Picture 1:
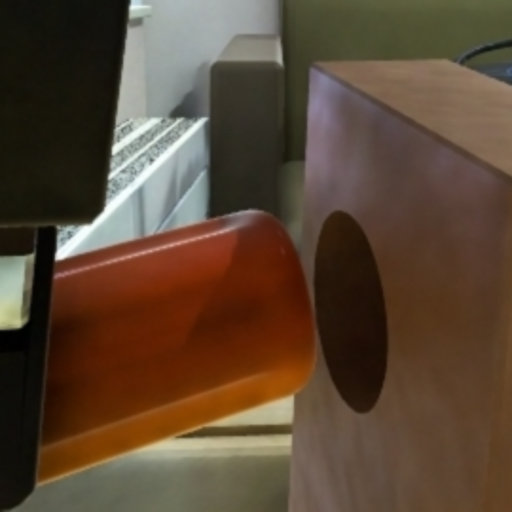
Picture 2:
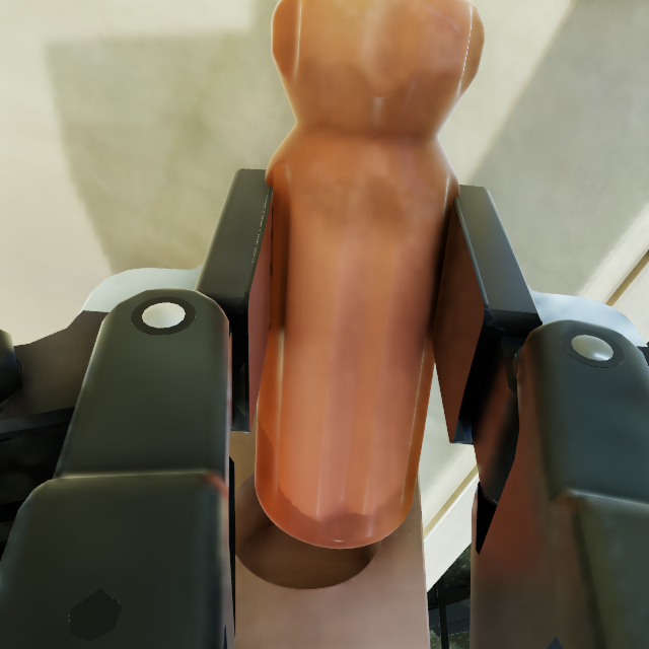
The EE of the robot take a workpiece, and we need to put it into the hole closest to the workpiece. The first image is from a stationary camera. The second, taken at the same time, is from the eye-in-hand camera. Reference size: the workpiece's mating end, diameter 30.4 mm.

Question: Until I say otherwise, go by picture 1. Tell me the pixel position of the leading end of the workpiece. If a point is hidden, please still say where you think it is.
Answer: (295, 291)

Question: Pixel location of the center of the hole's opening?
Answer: (347, 309)

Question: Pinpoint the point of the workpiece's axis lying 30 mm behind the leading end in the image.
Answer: (106, 348)

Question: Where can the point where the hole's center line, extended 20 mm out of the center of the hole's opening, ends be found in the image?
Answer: (226, 328)

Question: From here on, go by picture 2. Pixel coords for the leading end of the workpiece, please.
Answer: (332, 502)

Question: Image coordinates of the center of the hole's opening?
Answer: (305, 516)

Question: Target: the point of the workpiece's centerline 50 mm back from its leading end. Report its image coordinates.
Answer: (357, 255)

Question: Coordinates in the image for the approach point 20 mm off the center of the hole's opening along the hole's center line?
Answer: (307, 446)

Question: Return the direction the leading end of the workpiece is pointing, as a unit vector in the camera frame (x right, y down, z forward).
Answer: [-0.07, 0.91, 0.40]

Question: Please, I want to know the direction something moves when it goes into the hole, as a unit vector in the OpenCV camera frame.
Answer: [-0.04, 0.83, 0.55]

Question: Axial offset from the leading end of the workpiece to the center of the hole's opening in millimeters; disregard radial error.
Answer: 7.2 mm

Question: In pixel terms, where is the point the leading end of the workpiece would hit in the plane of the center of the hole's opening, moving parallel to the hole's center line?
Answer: (330, 526)

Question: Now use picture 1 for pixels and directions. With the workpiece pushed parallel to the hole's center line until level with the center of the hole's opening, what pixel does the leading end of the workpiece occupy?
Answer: (335, 286)

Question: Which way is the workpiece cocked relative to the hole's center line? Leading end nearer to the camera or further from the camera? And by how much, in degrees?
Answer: Nearer, 6 degrees

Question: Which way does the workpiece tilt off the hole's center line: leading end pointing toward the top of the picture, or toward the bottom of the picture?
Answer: Up

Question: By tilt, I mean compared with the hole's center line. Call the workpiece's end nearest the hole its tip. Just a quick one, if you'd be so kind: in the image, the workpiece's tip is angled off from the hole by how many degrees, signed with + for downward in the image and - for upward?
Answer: -8°

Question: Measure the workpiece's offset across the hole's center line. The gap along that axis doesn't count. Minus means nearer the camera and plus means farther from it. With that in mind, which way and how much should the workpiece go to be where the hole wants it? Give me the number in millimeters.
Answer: -4.0 mm

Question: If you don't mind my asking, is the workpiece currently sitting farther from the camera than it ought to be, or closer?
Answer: farther
